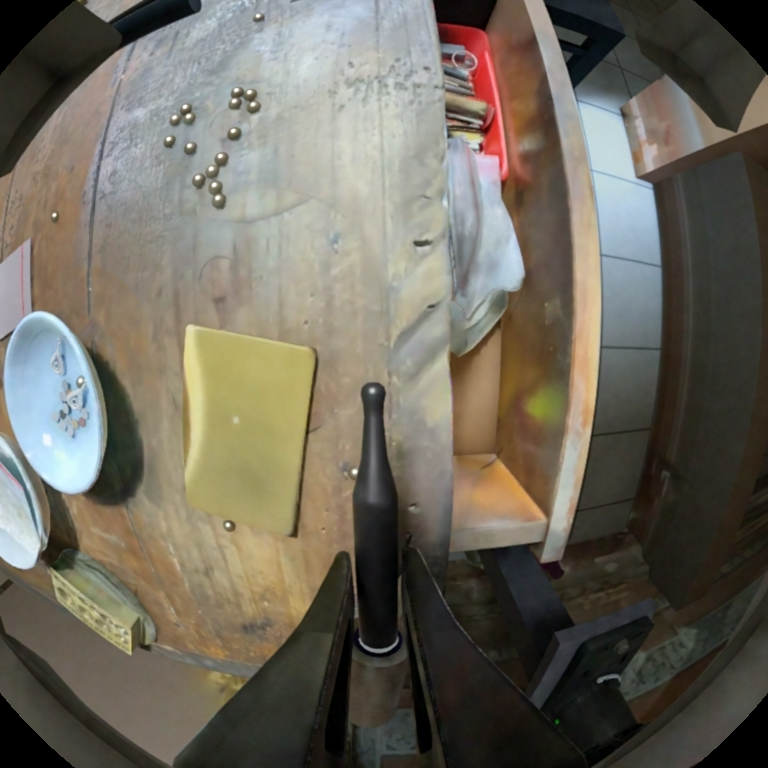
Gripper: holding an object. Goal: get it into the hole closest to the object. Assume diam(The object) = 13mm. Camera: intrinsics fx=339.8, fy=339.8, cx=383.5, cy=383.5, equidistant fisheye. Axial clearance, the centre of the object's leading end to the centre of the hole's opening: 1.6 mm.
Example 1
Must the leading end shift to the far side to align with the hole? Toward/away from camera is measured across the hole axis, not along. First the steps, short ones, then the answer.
Leading end at [378, 643], hole at [378, 638]
Gap along the axis ≈ 1.6 mm
Pushed straight in, it lands at [378, 645]
Its miss has a component of 6.4 px to the near side
Scale that way ≈ 2.13 px/mm
Offset = 6.4 / 2.13 = 3.0 mm
So: Yes

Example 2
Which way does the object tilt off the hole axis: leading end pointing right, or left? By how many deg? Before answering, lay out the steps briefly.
Leading end at [378, 643]
50 mm back along its center line: [375, 521]
If it were straight, that would be at [393, 535]
The difference has a component of 19.6 px left
At about 3.7 px/mm, that's 19.6 / 3.7 = 5.3 mm
Its back end leans asin(5.3 / 50) = 6° that way, so its leading end points right
So: 6° right

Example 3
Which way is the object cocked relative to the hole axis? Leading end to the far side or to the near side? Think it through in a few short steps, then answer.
If it were straight, the object would be seen about 35° from end-on
It's seen about 43° from end-on
Its back end leans 43 - 35 = 8° to the far side, so its leading end points to the near side
So: Near side
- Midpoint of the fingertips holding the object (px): [377, 560]
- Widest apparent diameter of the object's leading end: 35 px
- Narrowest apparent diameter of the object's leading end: 23 px
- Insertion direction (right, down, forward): [-0.08, 0.98, 0.19]
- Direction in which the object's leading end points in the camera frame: [0.01, 1.00, 0.06]
